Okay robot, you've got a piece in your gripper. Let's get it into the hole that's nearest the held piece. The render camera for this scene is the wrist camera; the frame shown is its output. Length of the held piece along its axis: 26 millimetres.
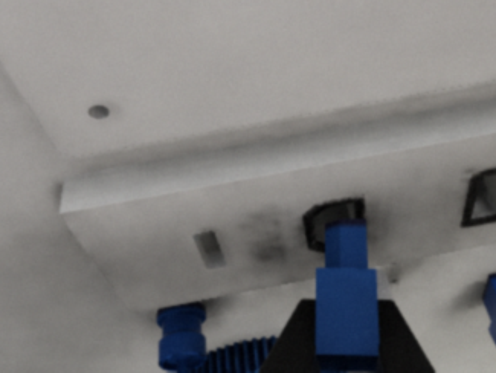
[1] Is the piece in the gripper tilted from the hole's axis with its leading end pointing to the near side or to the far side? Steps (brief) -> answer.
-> If it were straight, the piece would be seen about 62° from end-on
It's seen about 71° from end-on
Its back end leans 71 - 62 = 9° to the far side, so its leading end points to the near side
Final answer: near side

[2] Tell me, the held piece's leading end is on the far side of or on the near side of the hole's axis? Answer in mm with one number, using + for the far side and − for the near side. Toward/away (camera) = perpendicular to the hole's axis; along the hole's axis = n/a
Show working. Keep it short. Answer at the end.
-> Leading end at (345, 233), hole at (336, 227)
Gap along the axis ≈ 3.1 mm
Pushed straight in, it lands at (342, 220)
Its miss has a component of 4.4 px to the near side
Scale that way ≈ 2.21 px/mm
Offset = 4.4 / 2.21 = 2.0 mm
Final answer: -2.0

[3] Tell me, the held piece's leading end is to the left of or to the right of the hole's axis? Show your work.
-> Leading end at (345, 233), hole at (336, 227)
Gap along the axis ≈ 3.1 mm
Pushed straight in, it lands at (342, 220)
Its miss has a component of 8.0 px right
Scale that way ≈ 4.39 px/mm
Offset = 8.0 / 4.39 = 1.8 mm
Final answer: right

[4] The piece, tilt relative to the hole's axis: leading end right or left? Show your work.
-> Leading end at (345, 233)
20 mm back along its center line: (347, 329)
If it were straight, that would be at (367, 322)
The difference has a component of 21.7 px left
At about 4.96 px/mm, that's 21.7 / 4.96 = 4.4 mm
Its back end leans asin(4.4 / 20) = 13° that way, so its leading end points right
Final answer: right

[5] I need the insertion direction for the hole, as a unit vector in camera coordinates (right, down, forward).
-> [-0.15, -0.71, 0.69]
